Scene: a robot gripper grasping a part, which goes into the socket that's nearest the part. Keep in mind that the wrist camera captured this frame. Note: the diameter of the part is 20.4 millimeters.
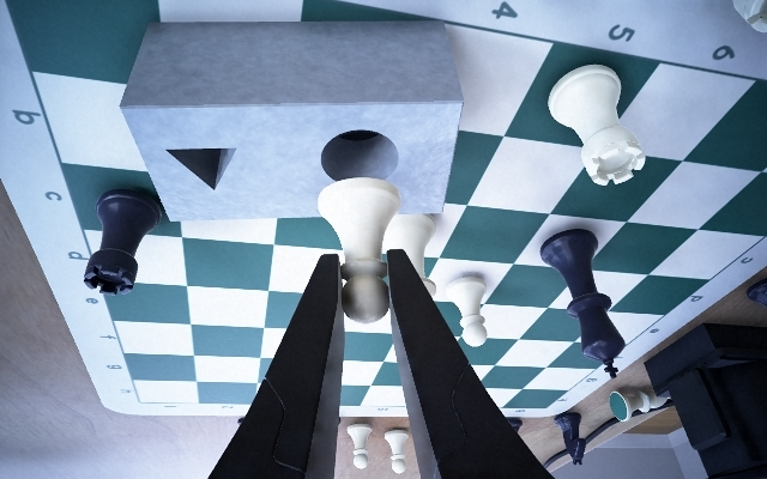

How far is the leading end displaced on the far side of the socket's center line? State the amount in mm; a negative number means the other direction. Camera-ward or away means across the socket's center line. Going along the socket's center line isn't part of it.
-4.2
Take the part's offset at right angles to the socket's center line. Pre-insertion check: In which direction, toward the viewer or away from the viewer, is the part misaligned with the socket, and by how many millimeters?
Toward the viewer, 4.2 mm
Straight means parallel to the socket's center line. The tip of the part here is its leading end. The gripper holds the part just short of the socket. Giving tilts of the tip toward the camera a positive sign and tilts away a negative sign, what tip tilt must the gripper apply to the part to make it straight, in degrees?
-14°
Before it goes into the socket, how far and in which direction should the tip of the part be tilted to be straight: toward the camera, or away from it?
14° away from the camera
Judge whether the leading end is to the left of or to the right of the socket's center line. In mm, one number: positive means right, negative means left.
-0.7
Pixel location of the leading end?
(359, 195)
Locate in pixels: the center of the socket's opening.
(359, 159)
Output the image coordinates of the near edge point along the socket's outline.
(358, 129)
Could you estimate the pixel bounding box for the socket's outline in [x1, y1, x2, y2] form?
[320, 129, 398, 186]
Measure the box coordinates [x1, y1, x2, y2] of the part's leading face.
[318, 174, 400, 214]
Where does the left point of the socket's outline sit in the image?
(320, 161)
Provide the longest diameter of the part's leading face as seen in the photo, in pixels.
82
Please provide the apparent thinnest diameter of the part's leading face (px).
39
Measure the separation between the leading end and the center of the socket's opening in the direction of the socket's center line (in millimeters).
17.1
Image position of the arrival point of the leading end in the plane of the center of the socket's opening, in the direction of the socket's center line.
(356, 148)
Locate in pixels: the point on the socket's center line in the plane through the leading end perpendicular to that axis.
(362, 206)
